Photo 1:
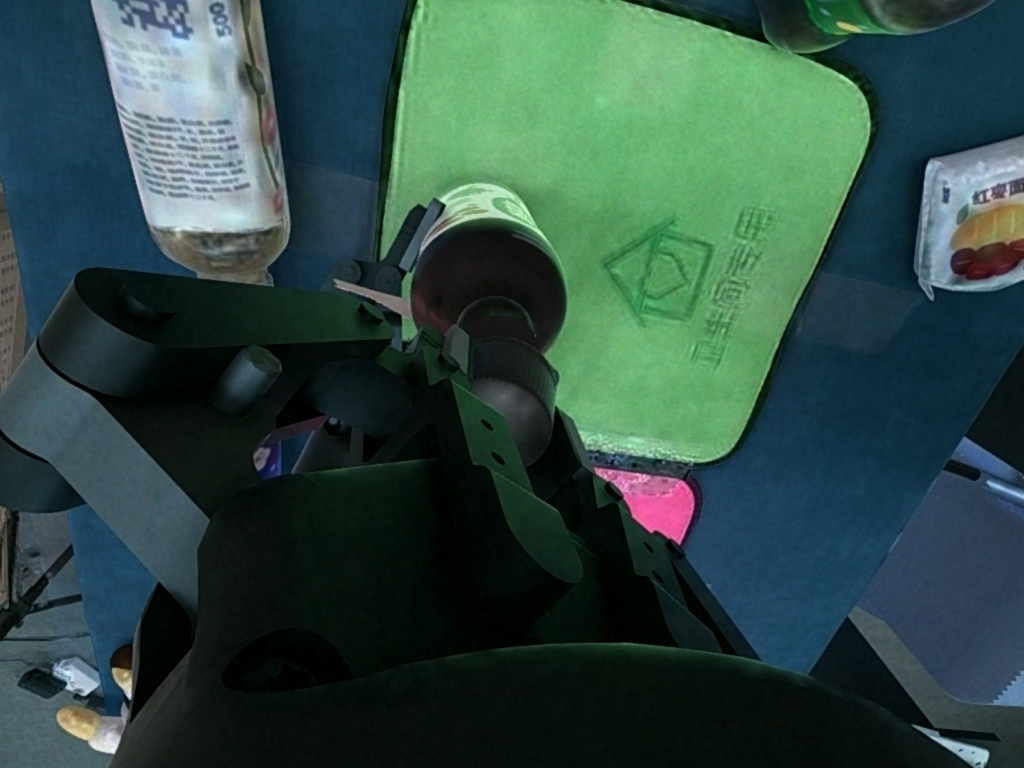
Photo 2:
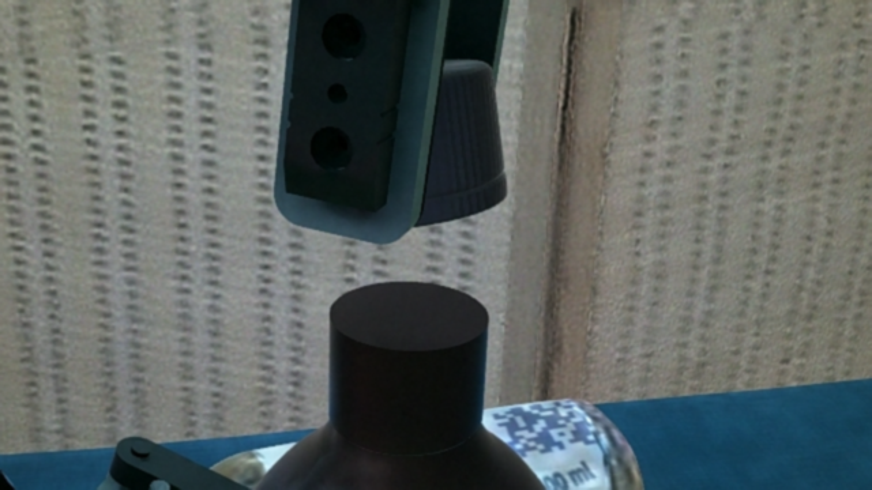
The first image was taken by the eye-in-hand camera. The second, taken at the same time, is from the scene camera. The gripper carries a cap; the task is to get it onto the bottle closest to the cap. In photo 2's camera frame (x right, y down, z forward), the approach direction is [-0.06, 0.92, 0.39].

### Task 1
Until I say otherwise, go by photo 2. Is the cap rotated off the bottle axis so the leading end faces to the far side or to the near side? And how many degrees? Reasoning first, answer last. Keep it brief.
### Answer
Leading end at [410, 207]
10 mm back along its center line: [403, 149]
If it were straight, that would be at [413, 150]
The difference has a component of 2.6 px to the far side
At about 1.88 px/mm, that's 2.6 / 1.88 = 1.4 mm
Its tail end leans asin(1.4 / 10) = 8° that way, so its leading end points to the near side
Final answer: Near side, 8°

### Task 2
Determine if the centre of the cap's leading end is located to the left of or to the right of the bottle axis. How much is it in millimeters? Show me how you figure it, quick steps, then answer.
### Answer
Leading end at [410, 207], bottle at [409, 313]
Gap along the axis ≈ 19.8 mm
Pushed straight on, it lands at [405, 313]
Its miss has a component of 3.9 px left
Scale that way ≈ 5.73 px/mm
Offset = 3.9 / 5.73 = 0.7 mm
Final answer: Left, 0.7 mm

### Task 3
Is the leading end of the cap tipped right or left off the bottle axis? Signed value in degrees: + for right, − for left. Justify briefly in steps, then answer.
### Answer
Leading end at [410, 207]
10 mm back along its center line: [403, 149]
If it were straight, that would be at [413, 150]
The difference has a component of 9.9 px left
At about 6.05 px/mm, that's 9.9 / 6.05 = 1.6 mm
Its tail end leans asin(1.6 / 10) = 9° that way, so its leading end points right
Final answer: 9
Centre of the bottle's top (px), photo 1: [497, 355]
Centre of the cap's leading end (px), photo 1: [501, 384]
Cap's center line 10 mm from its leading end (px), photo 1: [497, 402]
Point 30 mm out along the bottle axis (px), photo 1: [505, 398]
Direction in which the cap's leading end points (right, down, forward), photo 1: [0.10, -0.53, 0.84]
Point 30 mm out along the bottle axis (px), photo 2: [417, 149]
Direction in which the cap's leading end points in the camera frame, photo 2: [0.11, 0.96, 0.25]
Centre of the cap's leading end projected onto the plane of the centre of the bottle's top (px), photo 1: [496, 357]
